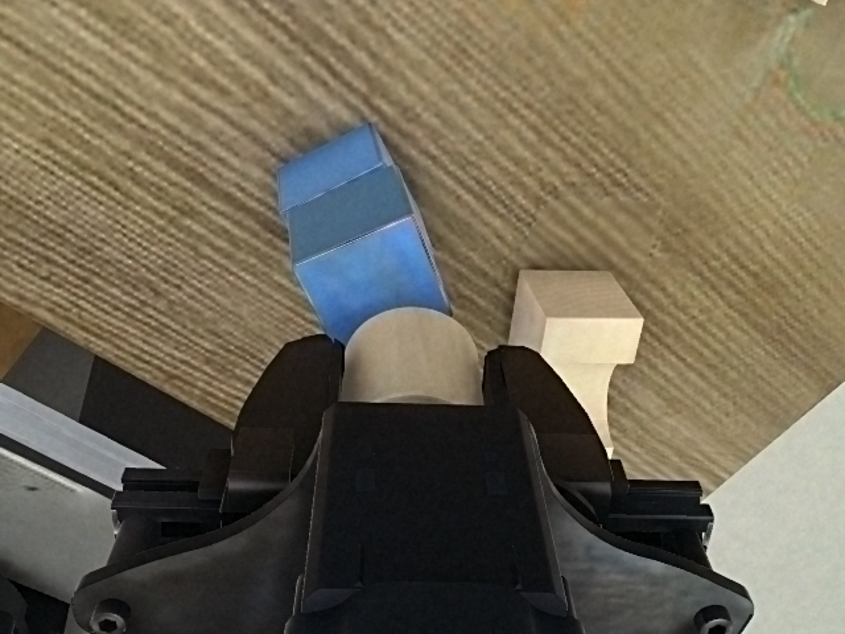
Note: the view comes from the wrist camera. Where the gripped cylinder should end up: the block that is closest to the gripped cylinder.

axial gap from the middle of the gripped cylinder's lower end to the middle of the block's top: 0.017 m
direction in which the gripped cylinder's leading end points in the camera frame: [-0.02, -0.55, 0.84]
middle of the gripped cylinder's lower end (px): (411, 362)
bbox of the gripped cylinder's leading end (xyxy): [343, 305, 477, 415]
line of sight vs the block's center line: 30°
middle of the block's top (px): (375, 291)
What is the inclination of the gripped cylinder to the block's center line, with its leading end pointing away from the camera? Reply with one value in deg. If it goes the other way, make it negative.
0
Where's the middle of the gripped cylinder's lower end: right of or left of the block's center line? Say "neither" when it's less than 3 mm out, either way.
right
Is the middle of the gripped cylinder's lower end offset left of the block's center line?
no
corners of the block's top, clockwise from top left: (288, 265), (413, 213), (458, 317), (340, 364)
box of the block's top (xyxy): [288, 213, 458, 364]
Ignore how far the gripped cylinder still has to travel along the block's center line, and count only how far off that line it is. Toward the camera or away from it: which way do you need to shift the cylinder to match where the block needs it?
Toward
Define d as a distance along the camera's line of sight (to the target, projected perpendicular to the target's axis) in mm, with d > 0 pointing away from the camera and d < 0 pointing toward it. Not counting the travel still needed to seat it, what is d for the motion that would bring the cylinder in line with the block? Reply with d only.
-10
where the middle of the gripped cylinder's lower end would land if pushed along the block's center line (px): (400, 322)
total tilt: 8°
